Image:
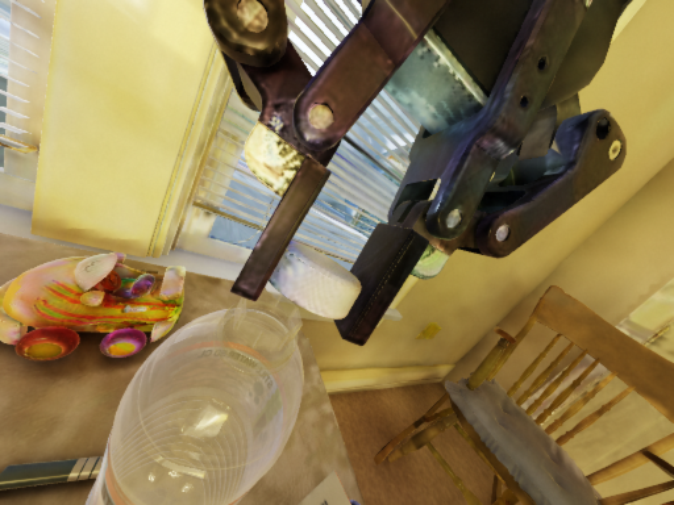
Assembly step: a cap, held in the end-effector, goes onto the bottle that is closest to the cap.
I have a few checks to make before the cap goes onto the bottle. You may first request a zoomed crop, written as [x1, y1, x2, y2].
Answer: [190, 230, 380, 420]
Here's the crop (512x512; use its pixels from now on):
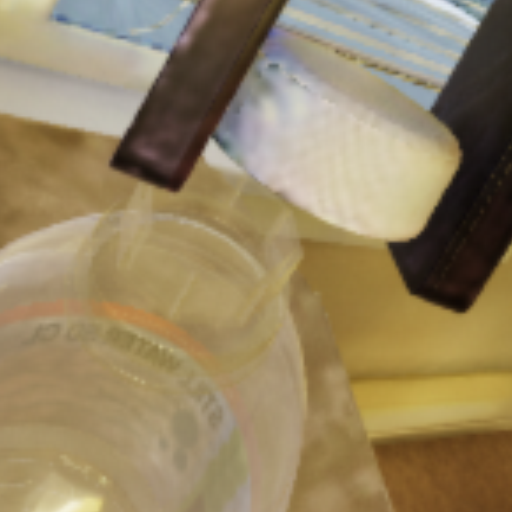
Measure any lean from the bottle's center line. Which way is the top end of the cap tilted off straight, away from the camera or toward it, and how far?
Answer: Away from the camera, 11 degrees
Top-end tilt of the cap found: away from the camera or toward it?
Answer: The top end is tilted 11° away from the camera.
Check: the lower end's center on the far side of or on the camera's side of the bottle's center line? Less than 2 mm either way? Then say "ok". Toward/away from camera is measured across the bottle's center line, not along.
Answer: camera's side
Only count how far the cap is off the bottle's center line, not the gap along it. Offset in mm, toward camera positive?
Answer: 5.8 mm
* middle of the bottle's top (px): (225, 216)
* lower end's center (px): (315, 162)
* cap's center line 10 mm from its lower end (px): (358, 89)
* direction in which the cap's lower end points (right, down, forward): [-0.51, 0.86, 0.08]
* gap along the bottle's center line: 17.1 mm
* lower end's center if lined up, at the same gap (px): (284, 117)
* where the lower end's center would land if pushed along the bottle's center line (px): (250, 266)
